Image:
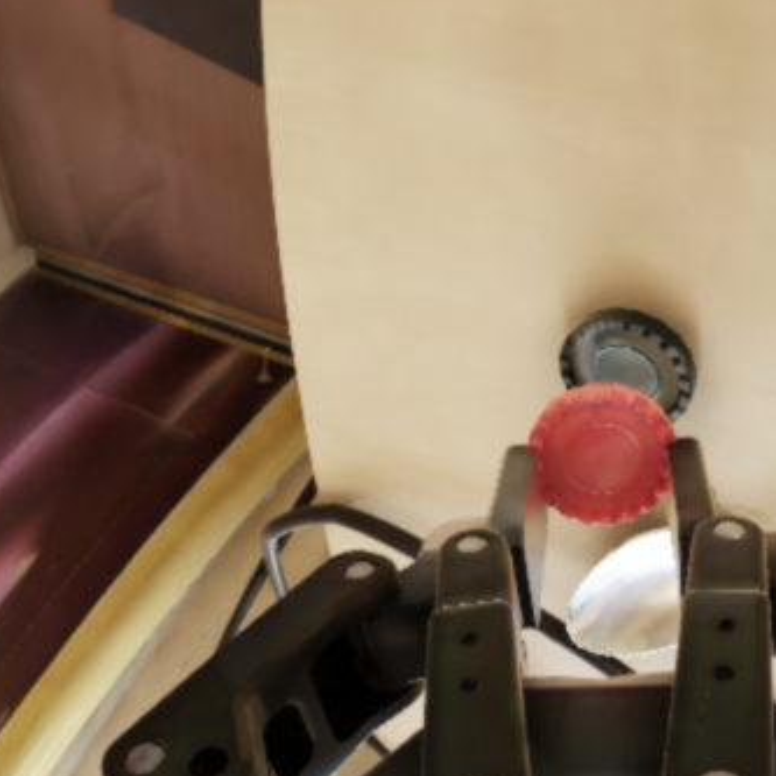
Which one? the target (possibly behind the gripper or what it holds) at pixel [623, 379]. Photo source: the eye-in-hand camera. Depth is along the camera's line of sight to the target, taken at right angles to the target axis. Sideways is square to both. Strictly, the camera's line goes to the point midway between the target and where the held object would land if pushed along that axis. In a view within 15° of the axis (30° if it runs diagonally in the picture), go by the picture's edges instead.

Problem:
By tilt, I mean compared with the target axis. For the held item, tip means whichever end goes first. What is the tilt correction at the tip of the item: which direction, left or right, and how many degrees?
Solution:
Right, 13°

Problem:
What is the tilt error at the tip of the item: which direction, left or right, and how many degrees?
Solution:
Left, 13°

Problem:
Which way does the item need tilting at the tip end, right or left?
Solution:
Right

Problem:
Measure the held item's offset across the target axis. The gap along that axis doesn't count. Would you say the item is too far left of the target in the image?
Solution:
No

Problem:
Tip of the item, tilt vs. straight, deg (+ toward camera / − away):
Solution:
-24°

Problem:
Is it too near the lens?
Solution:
No

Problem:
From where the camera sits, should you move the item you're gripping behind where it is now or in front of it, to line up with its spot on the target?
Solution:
In front
